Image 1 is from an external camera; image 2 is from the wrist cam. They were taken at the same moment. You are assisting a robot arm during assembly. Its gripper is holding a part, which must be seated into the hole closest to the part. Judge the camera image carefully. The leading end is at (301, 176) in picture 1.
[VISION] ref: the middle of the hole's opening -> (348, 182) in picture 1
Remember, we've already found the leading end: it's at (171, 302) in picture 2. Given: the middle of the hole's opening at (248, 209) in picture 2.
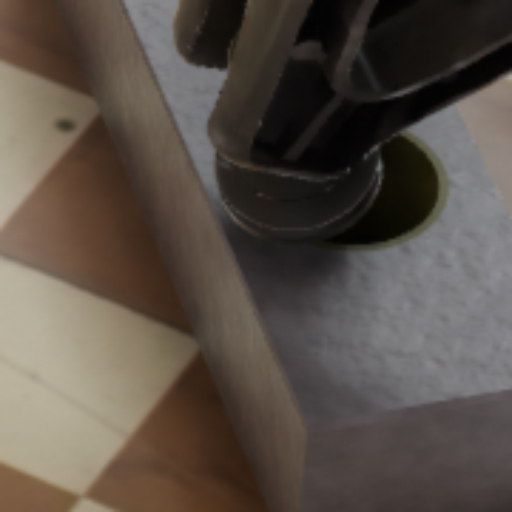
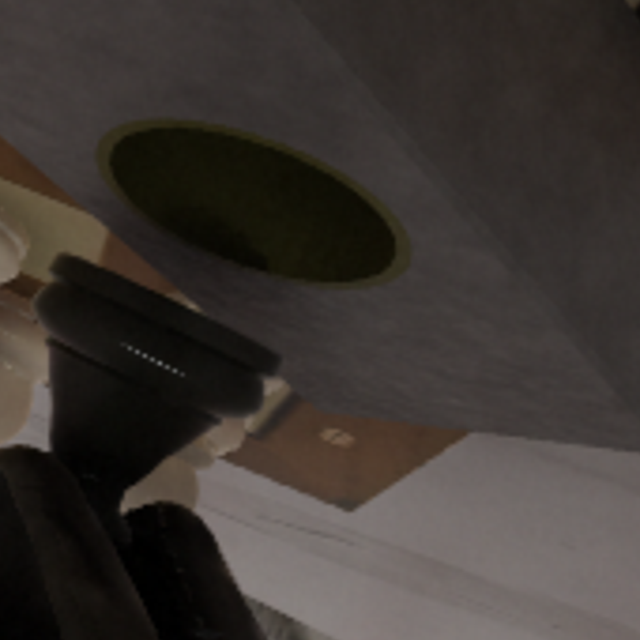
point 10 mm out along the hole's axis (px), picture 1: (355, 105)
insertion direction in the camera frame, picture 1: [-0.08, 0.73, 0.68]
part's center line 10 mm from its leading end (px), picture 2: (101, 445)
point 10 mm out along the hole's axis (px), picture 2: (187, 359)
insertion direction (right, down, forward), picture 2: [0.40, -0.89, 0.22]
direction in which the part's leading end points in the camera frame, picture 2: [0.43, -0.90, -0.09]
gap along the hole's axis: 5 mm
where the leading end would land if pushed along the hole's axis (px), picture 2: (199, 234)
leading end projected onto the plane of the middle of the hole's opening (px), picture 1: (298, 214)
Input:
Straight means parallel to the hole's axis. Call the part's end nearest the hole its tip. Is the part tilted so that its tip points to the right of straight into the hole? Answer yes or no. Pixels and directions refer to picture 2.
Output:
yes
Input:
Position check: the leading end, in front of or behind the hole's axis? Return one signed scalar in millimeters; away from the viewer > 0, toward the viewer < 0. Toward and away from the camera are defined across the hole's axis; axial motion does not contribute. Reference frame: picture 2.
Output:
+7
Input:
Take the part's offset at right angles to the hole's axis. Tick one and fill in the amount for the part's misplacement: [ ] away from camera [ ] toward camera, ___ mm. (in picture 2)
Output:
Away from camera, 7 mm
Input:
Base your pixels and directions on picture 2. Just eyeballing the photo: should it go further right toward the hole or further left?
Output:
It should go further right.
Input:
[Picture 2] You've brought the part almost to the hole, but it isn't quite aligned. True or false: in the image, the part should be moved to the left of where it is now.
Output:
False
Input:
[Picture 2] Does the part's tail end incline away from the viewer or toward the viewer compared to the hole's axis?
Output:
away
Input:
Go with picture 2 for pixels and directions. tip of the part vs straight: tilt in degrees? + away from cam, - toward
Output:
-17.6°
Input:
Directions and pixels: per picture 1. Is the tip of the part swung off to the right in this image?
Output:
Yes.
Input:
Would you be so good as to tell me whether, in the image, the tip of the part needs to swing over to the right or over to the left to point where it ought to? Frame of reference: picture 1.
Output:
It needs to swing 10.2° over to the left.
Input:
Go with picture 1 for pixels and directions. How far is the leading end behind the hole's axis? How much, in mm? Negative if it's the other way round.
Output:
-5
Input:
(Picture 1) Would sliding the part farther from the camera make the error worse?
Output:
No
